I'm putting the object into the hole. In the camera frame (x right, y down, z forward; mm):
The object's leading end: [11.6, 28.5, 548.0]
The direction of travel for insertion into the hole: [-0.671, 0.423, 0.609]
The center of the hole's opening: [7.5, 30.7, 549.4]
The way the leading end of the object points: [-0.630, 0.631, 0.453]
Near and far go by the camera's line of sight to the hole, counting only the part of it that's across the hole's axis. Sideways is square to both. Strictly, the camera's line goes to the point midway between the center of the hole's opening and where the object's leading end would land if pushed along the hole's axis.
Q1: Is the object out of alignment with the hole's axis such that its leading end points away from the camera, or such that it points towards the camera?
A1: Towards

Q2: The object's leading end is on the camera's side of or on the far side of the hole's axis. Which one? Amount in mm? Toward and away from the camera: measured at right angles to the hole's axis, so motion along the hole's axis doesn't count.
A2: Far side, 1.7 mm

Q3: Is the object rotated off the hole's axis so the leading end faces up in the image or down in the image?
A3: Down
